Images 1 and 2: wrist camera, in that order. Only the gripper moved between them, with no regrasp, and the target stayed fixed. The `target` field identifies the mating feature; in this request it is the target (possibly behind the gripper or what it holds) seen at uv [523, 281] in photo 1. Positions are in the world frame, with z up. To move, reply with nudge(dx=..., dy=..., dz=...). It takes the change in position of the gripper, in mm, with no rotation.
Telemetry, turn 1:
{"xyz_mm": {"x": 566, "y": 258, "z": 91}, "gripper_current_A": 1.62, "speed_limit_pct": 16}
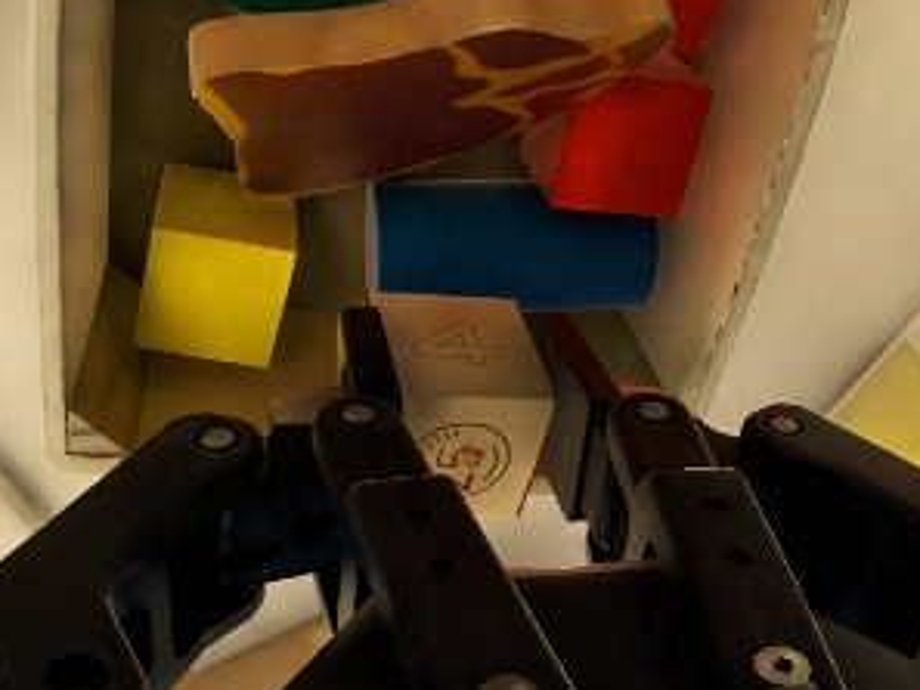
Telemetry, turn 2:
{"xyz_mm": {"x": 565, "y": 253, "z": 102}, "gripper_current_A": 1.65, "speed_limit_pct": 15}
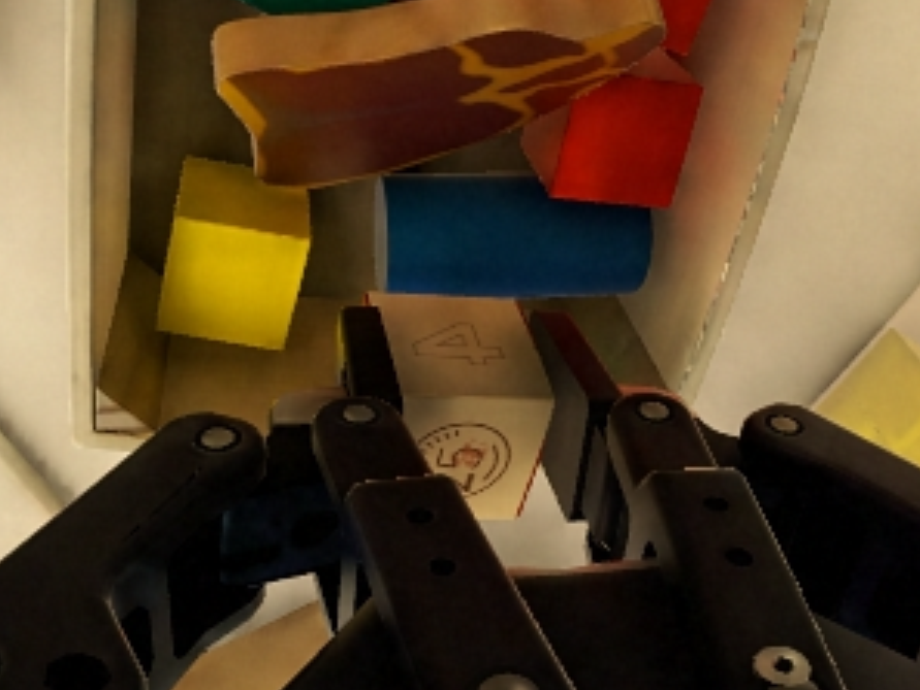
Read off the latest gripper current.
1.65 A
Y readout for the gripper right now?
253 mm
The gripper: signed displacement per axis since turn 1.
{"x": -1, "y": -5, "z": 11}
